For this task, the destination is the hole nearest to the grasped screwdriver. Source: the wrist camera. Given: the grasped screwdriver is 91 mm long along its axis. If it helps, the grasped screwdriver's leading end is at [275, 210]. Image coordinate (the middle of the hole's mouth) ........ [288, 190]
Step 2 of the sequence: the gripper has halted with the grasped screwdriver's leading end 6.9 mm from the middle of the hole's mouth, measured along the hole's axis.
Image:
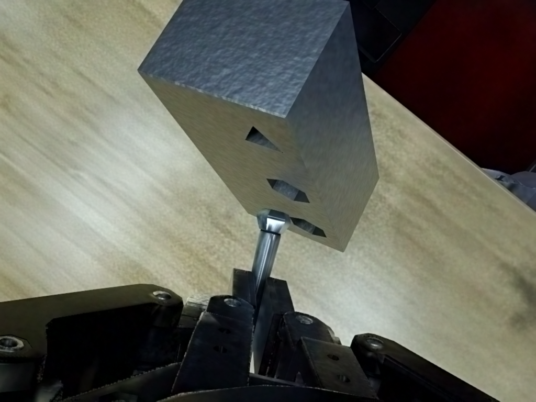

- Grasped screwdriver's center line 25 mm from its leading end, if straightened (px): [241, 275]
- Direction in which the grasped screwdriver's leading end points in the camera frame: [0.23, -0.97, 0.08]
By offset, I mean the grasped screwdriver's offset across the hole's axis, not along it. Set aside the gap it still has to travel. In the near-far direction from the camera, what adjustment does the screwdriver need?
Move it nearer the camera.
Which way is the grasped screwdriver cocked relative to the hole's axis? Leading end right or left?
Left
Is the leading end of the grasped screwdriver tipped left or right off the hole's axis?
Left
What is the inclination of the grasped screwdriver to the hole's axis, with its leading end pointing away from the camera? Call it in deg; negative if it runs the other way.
-10
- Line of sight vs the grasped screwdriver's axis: 86°
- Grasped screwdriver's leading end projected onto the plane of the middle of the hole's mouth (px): [284, 193]
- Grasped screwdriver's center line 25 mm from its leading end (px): [258, 281]
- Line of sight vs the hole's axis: 73°
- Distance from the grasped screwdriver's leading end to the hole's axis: 4.9 mm
